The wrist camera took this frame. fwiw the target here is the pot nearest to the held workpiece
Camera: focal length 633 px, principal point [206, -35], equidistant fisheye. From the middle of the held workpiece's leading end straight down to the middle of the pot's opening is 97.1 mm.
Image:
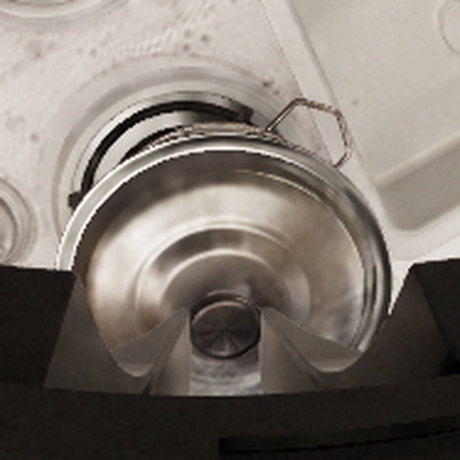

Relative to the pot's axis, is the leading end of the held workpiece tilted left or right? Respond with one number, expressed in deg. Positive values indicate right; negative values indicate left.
4.0
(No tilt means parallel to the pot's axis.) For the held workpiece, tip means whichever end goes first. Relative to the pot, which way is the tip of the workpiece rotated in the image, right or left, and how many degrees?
Right, 4.0 degrees
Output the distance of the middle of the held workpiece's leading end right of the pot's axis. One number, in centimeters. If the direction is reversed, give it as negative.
-0.3
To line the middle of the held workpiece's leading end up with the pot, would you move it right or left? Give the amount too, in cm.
0.3 cm right
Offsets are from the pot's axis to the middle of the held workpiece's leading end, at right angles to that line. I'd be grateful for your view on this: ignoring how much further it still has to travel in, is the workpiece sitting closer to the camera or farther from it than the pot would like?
closer
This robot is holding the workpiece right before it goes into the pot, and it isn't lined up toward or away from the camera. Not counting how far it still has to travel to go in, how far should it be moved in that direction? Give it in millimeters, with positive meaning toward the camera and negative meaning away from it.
-16 mm
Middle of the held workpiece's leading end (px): [224, 295]
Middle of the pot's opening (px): [218, 238]
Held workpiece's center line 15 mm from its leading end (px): [224, 319]
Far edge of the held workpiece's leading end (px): [256, 427]
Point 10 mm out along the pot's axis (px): [220, 245]
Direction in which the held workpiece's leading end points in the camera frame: [0.02, 0.12, 0.99]
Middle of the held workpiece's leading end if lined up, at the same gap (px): [245, 342]
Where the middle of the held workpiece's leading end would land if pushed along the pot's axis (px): [204, 205]
